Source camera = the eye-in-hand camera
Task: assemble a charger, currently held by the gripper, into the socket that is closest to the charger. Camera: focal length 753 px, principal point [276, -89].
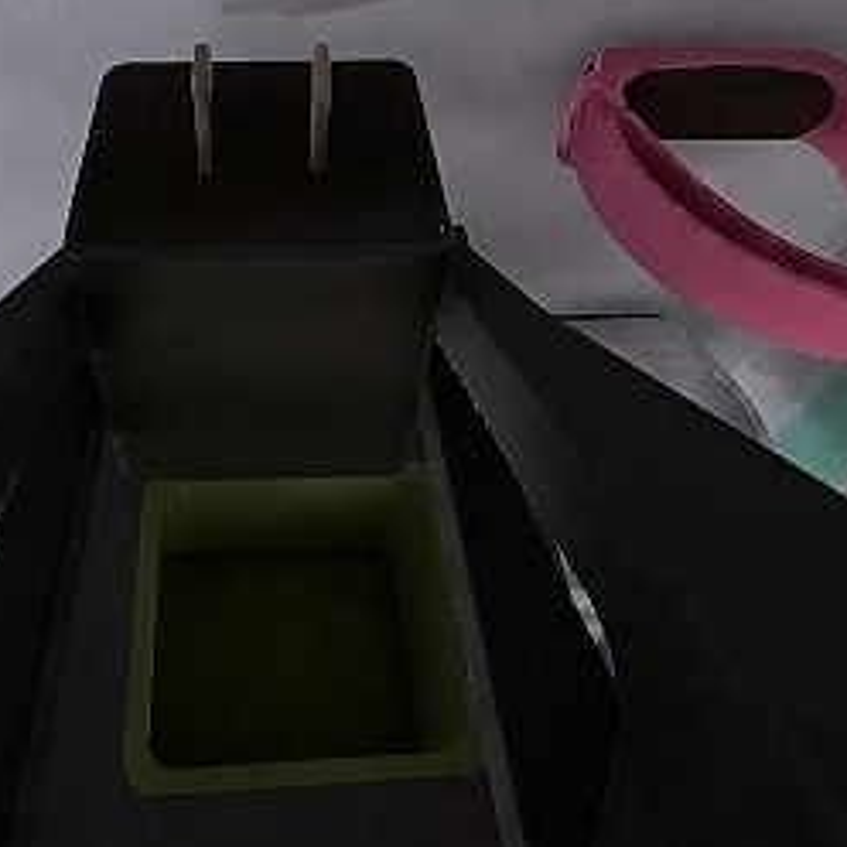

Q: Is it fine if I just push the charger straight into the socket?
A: Not yet. Swing the charger's tail end 5.7 degrees right, pivoting on its leading end. Roll it 2.2 degrees counterclockwise, as seen from its tail end. Move the charger 0.0141 m right and 0.0178 m towards the camera. Then slide it straight in.
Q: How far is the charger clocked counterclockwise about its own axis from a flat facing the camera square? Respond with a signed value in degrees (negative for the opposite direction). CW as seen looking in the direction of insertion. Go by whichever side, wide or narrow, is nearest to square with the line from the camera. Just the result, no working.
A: -1.0
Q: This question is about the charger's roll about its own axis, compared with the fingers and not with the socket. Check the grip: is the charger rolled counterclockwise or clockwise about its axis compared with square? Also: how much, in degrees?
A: 0.4 degrees clockwise
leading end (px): [263, 371]
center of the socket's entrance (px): [303, 603]
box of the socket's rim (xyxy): [144, 476, 474, 770]
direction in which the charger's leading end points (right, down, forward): [0.00, 0.84, 0.54]
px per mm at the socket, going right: 7.1
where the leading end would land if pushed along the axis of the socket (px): [251, 439]
